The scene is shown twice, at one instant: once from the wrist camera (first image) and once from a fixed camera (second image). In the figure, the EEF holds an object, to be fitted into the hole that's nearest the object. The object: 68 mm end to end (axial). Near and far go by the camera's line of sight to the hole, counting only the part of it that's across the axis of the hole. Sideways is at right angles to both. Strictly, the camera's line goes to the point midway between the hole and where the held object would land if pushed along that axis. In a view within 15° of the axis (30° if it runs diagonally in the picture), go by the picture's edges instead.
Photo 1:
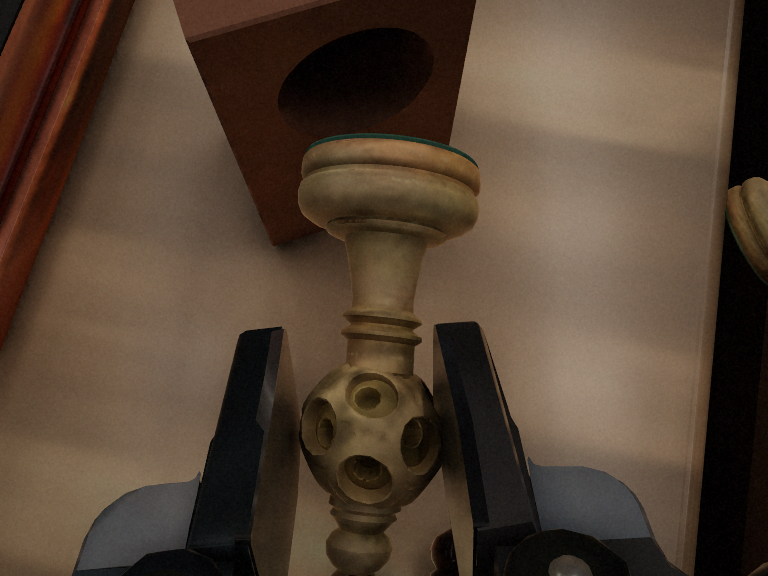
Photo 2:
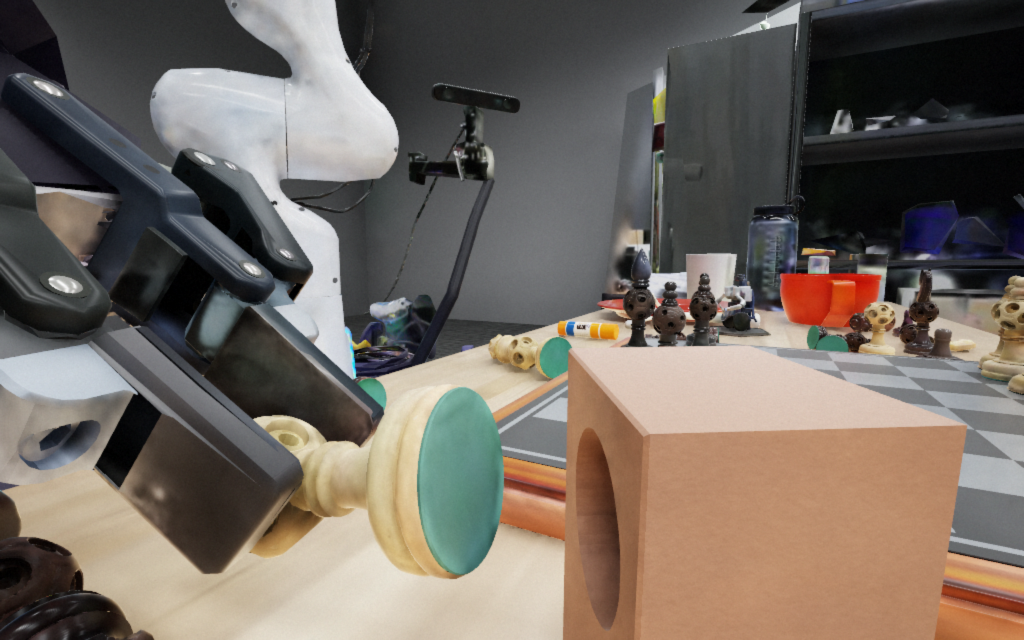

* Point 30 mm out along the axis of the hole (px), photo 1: (414, 239)
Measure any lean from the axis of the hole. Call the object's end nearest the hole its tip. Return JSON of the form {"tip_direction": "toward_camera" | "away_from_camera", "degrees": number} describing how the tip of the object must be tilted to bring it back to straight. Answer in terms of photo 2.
{"tip_direction": "away_from_camera", "degrees": 26}
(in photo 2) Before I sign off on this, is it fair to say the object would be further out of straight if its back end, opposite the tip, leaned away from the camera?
Yes
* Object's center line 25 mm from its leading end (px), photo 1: (378, 322)
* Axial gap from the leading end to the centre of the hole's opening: 19.7 mm
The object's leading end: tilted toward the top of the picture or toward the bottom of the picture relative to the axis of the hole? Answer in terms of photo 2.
Down
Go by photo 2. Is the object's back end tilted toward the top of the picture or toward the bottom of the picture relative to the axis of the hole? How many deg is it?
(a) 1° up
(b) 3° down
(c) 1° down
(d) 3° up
d
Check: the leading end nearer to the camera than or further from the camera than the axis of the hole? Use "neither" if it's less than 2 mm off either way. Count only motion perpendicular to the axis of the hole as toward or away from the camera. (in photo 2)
Nearer
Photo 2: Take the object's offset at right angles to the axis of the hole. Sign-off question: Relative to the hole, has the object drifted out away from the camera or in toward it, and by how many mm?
In toward the camera, 3.7 mm
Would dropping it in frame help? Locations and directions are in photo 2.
Yes
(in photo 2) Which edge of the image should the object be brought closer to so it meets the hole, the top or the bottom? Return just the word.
bottom
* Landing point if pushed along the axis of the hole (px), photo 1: (352, 60)
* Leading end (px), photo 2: (470, 476)
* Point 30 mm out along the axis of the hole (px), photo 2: (405, 529)
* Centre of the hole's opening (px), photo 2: (593, 521)
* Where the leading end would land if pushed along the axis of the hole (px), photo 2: (594, 472)
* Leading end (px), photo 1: (391, 162)
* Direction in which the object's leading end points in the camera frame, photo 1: [0.08, -0.99, 0.12]
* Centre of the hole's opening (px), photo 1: (356, 87)
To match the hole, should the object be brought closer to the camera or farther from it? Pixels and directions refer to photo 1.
Farther
